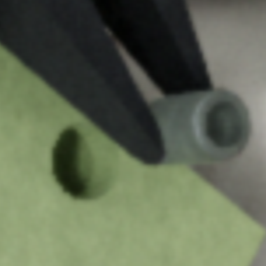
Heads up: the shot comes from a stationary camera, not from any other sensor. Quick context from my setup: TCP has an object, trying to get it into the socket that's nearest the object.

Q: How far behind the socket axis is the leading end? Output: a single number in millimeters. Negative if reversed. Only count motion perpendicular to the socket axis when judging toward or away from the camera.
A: 2
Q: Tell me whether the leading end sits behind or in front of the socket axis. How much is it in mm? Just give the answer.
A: 2 mm behind
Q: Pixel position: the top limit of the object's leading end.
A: (158, 97)
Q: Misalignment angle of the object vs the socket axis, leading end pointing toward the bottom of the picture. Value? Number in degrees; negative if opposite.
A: -1
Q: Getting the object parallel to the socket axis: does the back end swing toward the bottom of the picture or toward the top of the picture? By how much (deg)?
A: 1 degree up
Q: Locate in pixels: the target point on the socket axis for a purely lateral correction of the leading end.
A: (151, 155)
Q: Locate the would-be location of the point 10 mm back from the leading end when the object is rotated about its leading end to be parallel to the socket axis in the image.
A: (202, 126)
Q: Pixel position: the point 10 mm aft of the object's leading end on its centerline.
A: (203, 127)
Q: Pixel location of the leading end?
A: (162, 131)
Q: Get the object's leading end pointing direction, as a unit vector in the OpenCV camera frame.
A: [-0.47, -0.01, 0.88]
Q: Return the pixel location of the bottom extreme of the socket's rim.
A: (90, 200)
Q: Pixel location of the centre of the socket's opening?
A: (86, 161)
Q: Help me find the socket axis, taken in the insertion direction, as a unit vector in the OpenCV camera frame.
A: [-0.46, 0.00, 0.89]
